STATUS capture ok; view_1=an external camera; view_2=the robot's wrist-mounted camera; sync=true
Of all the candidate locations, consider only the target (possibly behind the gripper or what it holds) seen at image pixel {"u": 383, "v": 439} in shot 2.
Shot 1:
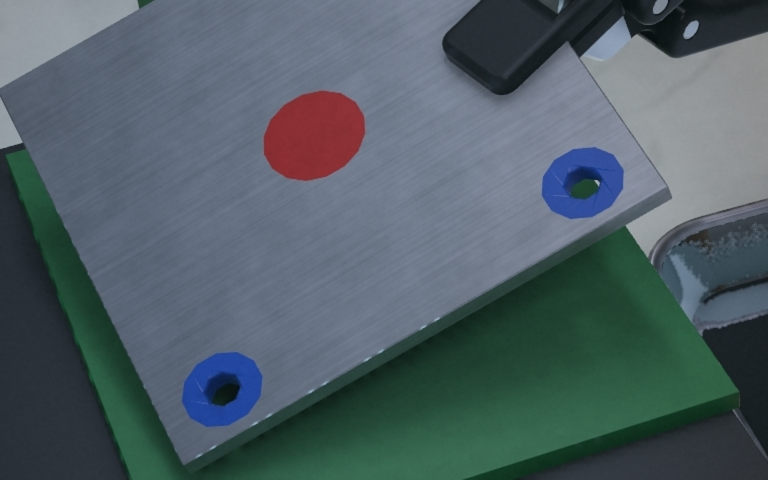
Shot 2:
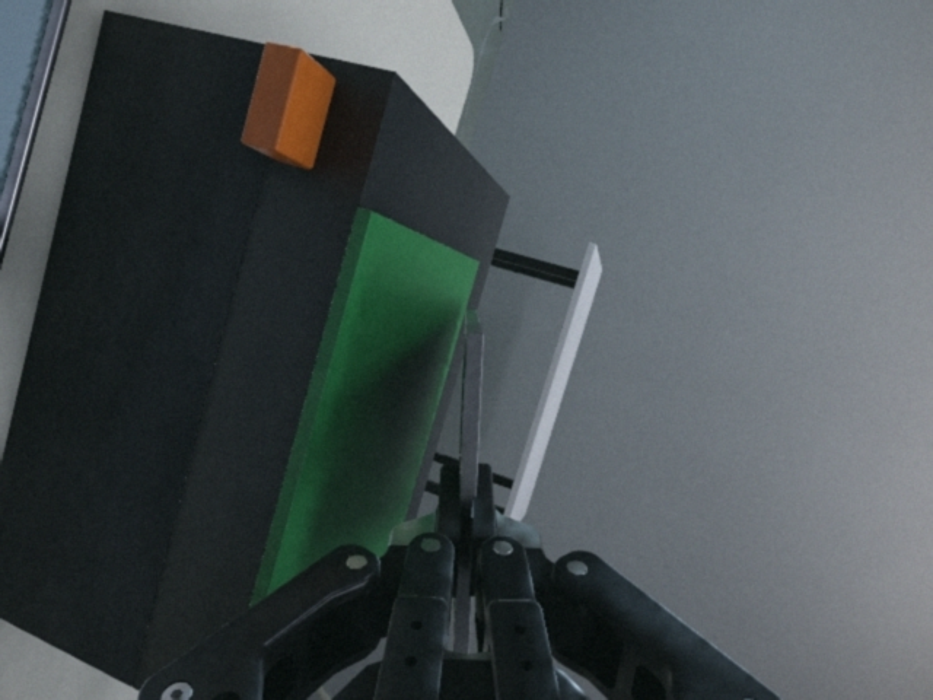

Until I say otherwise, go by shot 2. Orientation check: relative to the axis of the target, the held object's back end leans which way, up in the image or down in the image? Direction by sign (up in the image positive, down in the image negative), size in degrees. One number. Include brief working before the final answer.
Leading end at [459, 473]
10 mm back along its center line: [485, 474]
If it were straight, that would be at [483, 482]
The difference has a component of 8.0 px up in the image
At about 2.65 px/mm, that's 8.0 / 2.65 = 3.0 mm
Its back end leans asin(3.0 / 10) = 17° that way, so its leading end points down in the image
=> +17
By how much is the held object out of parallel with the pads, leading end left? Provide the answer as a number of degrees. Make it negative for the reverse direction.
+89
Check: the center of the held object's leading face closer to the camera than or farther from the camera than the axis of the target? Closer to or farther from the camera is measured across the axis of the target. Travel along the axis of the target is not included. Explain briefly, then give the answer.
Shot 2: leading end at [459, 473], target at [383, 439]
Shot 1: leading end at [320, 147], target at [343, 263]
Let g be the gap along the axis, d the offset away from shot 2's camera, and s the offset downward in shot 2
s ≈ 2.5 mm
In shot 2 it looks 31.7 mm out along the axis: 0.95 g + 0.31 d = 31.7
In shot 1 it looks -1.3 mm across the axis (right is positive): -1.0 d + 0.06 s = -1.3
Solving: g = 32.9 mm, d = 1.4 mm
=> farther
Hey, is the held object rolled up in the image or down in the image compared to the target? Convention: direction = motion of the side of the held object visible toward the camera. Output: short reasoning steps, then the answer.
Across its leading end, its midline runs from [452, 620] to [465, 317]
Matched to the target, that would run from [452, 624] to [465, 317]
So it's rolled about 3° down in the image
=> down
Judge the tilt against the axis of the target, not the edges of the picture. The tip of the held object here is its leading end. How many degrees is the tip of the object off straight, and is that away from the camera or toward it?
11°, toward the camera
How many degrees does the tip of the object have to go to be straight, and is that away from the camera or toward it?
11°, away from the camera
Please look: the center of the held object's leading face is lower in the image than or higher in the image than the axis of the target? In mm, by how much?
lower, 2.5 mm
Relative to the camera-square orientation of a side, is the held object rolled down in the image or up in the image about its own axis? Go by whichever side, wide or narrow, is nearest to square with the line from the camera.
down
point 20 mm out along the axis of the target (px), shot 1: [333, 197]
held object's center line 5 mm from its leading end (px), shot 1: [314, 135]
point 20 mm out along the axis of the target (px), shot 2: [429, 455]
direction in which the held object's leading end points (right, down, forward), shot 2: [-1.00, -0.04, -0.01]
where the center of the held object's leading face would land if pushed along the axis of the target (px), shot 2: [382, 445]
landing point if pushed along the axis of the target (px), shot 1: [337, 257]
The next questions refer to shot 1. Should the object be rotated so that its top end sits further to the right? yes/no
yes
